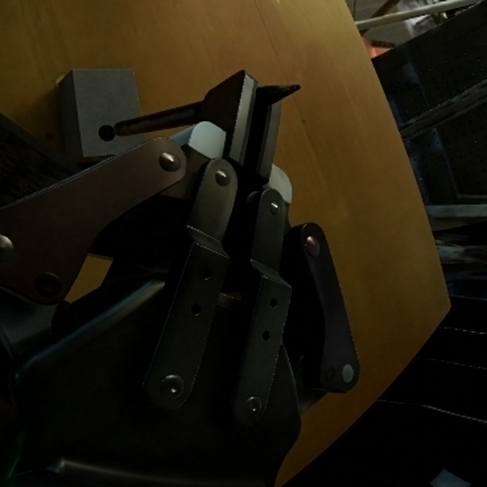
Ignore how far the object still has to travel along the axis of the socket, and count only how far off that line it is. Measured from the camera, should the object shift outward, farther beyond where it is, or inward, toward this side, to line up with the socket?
Outward
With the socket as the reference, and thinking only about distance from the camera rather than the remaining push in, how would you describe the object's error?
Closer to the camera than the target
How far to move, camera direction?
4 mm away from the camera.
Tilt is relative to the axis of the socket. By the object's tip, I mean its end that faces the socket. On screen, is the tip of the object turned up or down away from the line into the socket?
up
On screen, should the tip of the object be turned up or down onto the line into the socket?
down
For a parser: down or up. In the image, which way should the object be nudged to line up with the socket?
up
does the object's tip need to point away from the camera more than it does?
no
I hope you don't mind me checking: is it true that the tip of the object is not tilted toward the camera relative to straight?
Yes
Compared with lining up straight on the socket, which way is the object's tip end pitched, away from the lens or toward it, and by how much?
Away from the lens, 2.2°
